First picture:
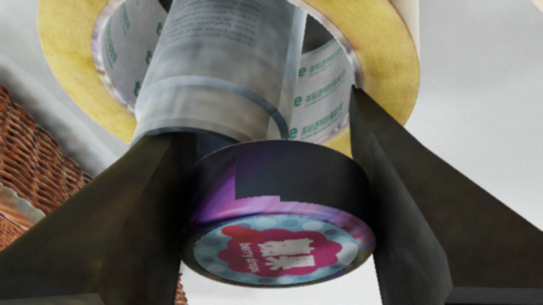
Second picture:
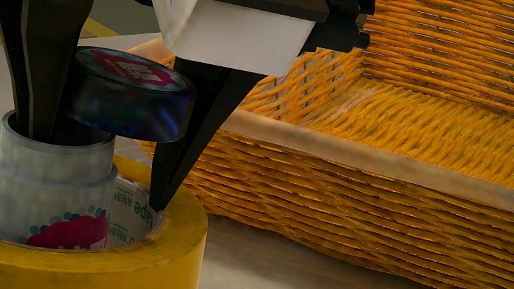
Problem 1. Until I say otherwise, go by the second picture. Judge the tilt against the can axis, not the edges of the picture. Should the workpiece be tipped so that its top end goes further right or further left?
left

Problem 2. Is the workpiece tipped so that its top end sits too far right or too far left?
right

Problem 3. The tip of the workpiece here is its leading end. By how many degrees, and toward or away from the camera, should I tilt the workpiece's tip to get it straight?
4 degrees, away from the camera.

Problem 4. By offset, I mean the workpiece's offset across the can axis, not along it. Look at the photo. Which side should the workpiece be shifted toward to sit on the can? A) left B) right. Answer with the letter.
A

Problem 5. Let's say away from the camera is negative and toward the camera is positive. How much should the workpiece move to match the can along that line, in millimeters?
+6.0 mm
